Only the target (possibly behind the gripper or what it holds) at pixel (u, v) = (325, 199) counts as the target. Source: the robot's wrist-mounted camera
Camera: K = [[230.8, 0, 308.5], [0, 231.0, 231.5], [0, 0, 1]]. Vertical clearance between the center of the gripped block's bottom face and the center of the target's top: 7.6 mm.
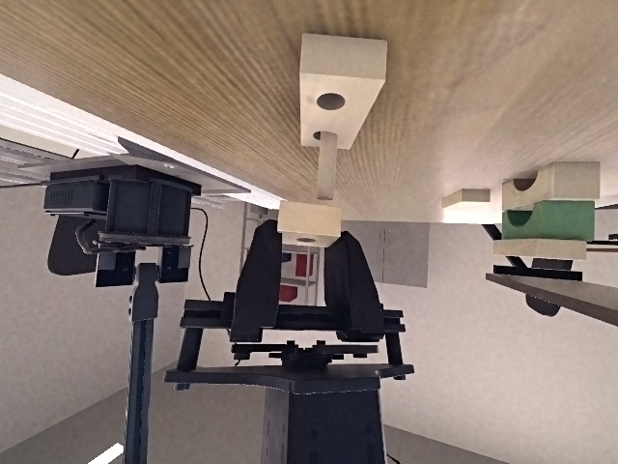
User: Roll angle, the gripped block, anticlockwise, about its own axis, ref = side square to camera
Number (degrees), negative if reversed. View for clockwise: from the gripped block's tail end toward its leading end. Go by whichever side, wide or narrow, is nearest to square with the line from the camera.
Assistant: -6
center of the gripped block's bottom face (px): [307, 212]

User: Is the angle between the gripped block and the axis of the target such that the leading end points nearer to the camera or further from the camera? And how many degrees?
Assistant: 12 degrees further

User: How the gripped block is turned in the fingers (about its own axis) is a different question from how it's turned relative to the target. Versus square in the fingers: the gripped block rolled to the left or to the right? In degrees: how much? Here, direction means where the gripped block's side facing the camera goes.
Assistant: 10 degrees left
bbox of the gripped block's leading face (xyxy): [278, 199, 342, 223]

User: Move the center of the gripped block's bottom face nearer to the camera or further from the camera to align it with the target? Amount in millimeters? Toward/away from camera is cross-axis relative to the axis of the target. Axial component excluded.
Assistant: Can't tell exactly from this view: somewhere between 8.0 mm nearer and 4.0 mm further. A closer look or another angle would help.
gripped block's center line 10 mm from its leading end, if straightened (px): [306, 231]
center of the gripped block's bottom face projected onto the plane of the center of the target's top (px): [308, 198]

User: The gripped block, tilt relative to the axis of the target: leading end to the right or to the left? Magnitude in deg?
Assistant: 0 degrees
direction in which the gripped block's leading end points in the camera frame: [0.06, -0.97, 0.25]
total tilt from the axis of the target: 12 degrees
